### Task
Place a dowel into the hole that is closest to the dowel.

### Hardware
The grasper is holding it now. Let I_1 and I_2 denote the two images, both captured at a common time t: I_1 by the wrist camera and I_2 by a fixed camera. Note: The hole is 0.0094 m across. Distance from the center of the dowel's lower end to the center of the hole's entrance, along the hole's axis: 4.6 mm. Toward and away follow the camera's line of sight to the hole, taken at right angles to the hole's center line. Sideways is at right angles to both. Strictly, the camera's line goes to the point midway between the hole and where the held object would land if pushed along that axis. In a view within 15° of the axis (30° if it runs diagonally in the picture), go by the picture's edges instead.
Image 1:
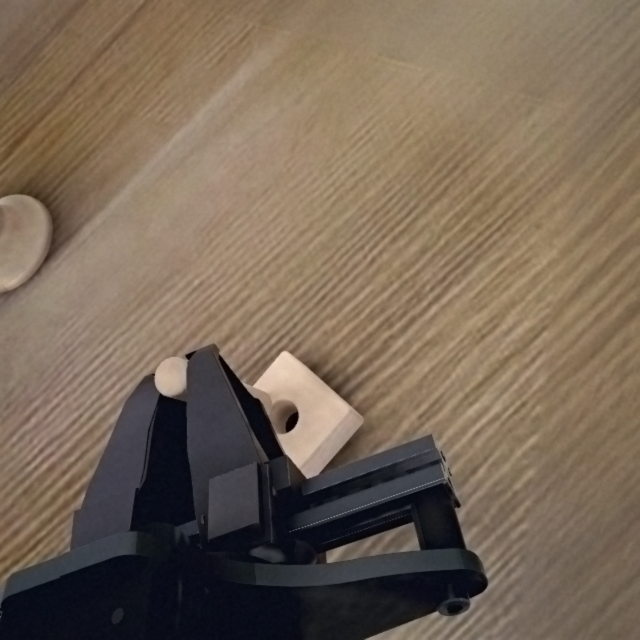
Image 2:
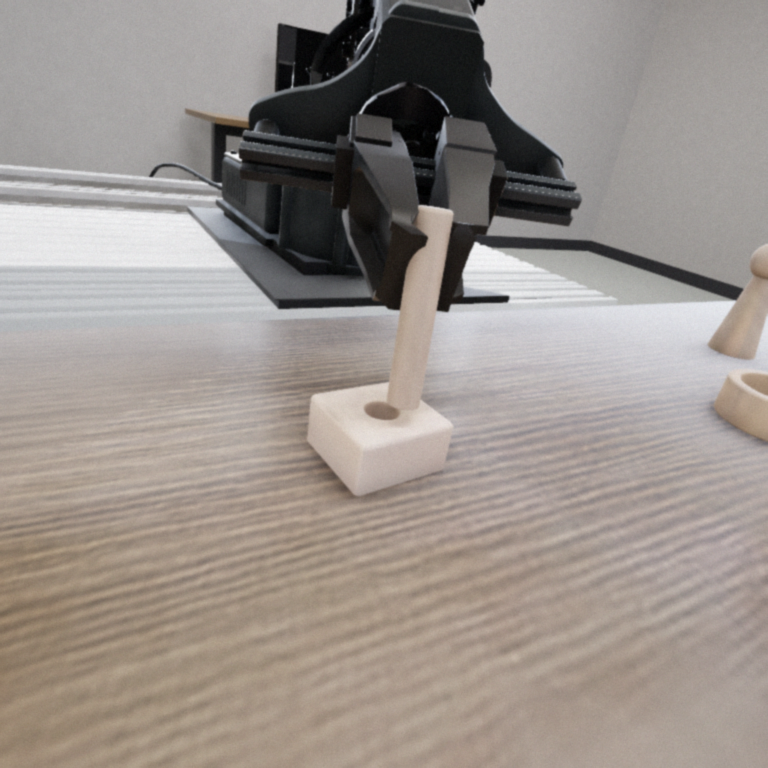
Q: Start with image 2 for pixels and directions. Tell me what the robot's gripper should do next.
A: Swing the dowel's rear end 5° to the near side, pivoting on its leading end. Move the dowel 5.2 mm left and 3.2 mm to the far side. Then guide it straight in.
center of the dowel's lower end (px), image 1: (257, 405)
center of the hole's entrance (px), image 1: (281, 416)
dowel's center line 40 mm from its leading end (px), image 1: (190, 381)
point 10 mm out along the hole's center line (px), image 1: (268, 409)
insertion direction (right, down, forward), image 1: [0.32, 0.33, 0.89]
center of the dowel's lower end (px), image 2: (402, 403)
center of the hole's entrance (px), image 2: (382, 409)
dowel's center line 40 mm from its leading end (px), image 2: (429, 251)
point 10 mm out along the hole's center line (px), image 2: (387, 377)
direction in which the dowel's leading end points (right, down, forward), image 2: [-0.15, 0.92, 0.36]
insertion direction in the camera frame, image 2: [-0.14, 0.89, 0.44]
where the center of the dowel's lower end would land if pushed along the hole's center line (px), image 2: (400, 418)
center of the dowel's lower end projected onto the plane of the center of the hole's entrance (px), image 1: (264, 409)
